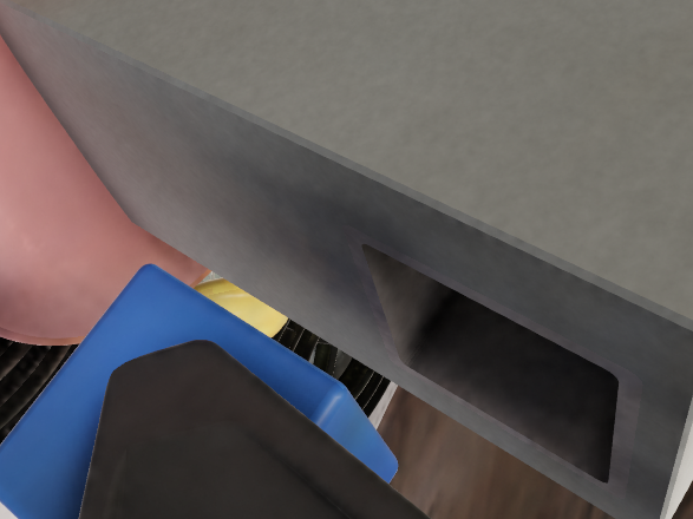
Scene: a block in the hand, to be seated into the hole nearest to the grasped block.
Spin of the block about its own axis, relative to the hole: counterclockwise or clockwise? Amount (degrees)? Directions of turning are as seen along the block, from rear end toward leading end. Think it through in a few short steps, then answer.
Across its leading end, its midline runs from [193, 308] to [380, 429]
Matched to the hole, that would run from [194, 309] to [379, 428]
So it's rolled about 1° clockwise
Final answer: clockwise, 1°
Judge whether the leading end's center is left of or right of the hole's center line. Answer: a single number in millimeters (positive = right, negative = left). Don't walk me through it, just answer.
-20.1
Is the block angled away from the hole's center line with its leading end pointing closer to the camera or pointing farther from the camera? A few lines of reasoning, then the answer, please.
Leading end at [280, 364]
10 mm back along its center line: [229, 435]
If it were straight, that would be at [227, 432]
The difference has a component of 1.0 px farther from the camera
At about 1.25 px/mm, that's 1.0 / 1.25 = 0.8 mm
Its rear end leans asin(0.8 / 10) = 5° that way, so its leading end points closer to the camera
Final answer: closer
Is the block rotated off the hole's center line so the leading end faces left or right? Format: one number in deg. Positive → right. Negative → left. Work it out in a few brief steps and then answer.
Leading end at [280, 364]
10 mm back along its center line: [229, 435]
If it were straight, that would be at [227, 432]
The difference has a component of 3.3 px right
At about 8.72 px/mm, that's 3.3 / 8.72 = 0.4 mm
Its rear end leans asin(0.4 / 10) = 2° that way, so its leading end points left
Final answer: -2
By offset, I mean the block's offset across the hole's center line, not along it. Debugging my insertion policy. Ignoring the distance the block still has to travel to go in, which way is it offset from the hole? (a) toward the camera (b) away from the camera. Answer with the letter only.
a
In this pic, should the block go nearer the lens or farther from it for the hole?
Farther
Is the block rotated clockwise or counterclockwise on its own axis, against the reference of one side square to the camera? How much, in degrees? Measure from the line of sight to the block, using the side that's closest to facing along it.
counterclockwise, 26°
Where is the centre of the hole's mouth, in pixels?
[488, 368]
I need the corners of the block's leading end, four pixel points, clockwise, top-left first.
[144, 254], [349, 384], [404, 464], [233, 350]
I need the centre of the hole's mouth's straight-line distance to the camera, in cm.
11.4 cm
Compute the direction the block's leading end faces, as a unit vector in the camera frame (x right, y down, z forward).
[0.58, -0.77, 0.27]
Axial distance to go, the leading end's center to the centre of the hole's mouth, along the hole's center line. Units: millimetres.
15.8 mm
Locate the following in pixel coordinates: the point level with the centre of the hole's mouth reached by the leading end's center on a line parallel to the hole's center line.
[358, 265]
